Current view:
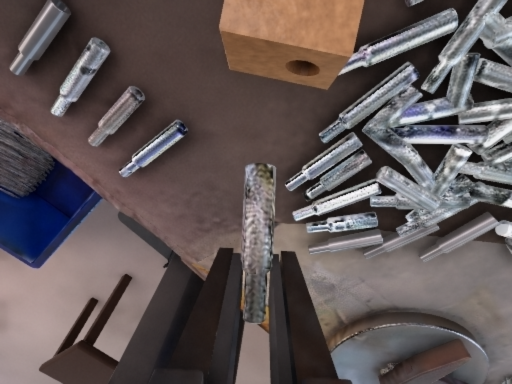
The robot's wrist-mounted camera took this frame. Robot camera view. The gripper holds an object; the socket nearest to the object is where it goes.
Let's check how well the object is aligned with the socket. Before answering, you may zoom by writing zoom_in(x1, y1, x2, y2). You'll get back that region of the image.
zoom_in(120, 0, 420, 300)
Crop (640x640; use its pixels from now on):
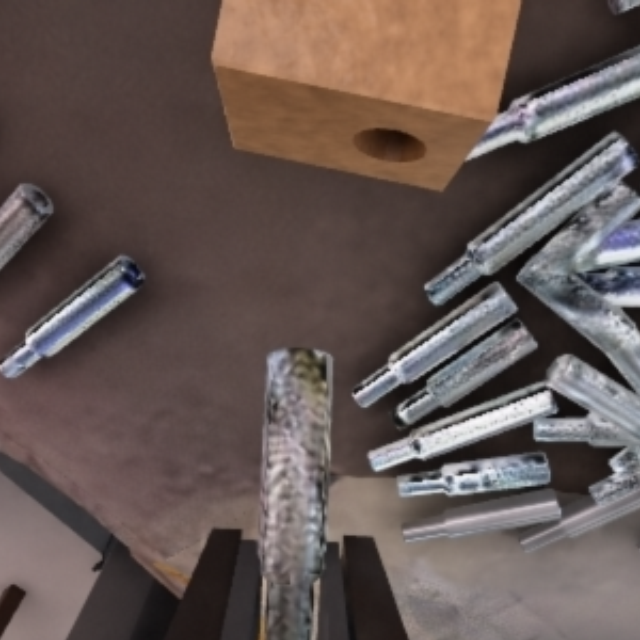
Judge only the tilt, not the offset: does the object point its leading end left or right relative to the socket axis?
left
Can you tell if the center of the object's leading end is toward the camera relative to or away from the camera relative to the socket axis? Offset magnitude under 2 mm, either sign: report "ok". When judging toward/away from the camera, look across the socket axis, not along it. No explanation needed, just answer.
ok
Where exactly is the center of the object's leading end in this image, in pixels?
(300, 355)
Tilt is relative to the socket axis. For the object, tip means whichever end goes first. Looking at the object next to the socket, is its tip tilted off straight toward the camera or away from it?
Its tip is tilted off away from the camera.
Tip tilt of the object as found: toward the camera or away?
As found, the tip is tilted 10° away from the camera.
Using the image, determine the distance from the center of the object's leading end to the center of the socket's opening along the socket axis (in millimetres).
29.0 mm
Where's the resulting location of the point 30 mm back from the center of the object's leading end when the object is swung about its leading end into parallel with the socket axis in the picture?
(255, 571)
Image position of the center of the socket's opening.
(389, 146)
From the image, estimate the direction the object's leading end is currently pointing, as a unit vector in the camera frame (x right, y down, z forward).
[0.04, -0.99, 0.14]
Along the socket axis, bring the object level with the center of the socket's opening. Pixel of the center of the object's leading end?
(344, 142)
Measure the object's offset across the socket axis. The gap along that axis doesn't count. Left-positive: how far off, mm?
5.9 mm
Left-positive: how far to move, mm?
-5.9 mm
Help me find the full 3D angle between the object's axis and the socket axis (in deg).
13°
